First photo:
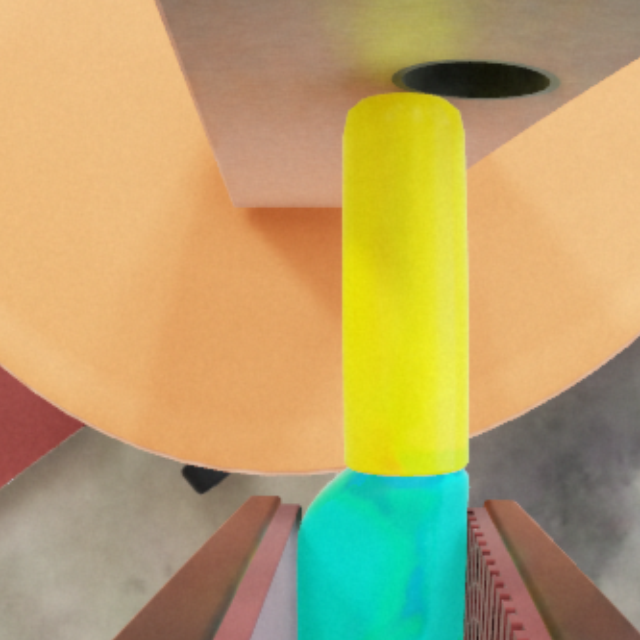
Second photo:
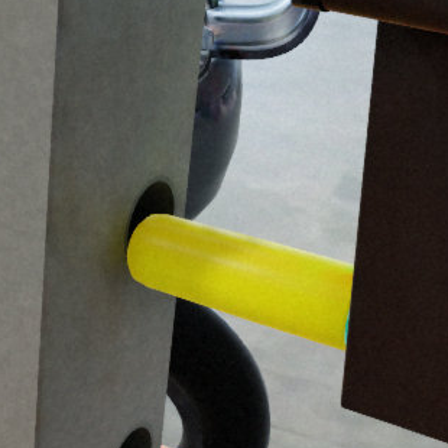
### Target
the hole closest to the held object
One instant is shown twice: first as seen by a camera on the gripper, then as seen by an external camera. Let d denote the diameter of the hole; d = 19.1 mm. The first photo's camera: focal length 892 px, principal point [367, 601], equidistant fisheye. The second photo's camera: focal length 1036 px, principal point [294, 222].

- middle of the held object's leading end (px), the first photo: [403, 97]
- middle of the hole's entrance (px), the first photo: [475, 81]
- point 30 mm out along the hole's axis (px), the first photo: [473, 304]
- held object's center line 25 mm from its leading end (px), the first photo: [405, 283]
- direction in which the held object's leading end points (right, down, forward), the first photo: [-0.01, -0.94, -0.33]
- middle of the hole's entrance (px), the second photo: [151, 223]
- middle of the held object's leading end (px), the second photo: [138, 244]
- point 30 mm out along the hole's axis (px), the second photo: [276, 259]
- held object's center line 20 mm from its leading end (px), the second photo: [224, 270]
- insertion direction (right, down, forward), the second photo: [-0.91, -0.25, 0.34]
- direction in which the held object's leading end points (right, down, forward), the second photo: [-0.91, -0.25, 0.32]
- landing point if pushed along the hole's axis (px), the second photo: [128, 241]
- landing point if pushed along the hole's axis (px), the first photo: [403, 79]
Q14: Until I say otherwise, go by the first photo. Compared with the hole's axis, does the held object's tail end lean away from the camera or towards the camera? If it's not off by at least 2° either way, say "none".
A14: none
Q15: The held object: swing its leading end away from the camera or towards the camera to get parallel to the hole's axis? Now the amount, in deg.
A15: away, 0.8°
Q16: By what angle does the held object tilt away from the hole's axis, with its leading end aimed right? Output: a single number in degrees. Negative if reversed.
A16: -1.0
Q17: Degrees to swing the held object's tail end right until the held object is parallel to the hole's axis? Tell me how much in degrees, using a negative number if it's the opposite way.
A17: -1.0
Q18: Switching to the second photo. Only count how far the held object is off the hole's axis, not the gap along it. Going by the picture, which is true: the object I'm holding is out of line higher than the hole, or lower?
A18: lower
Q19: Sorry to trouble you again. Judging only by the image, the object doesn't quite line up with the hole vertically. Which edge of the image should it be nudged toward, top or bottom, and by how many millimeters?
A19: Top, 5.0 mm
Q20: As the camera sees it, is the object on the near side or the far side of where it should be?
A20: the near side
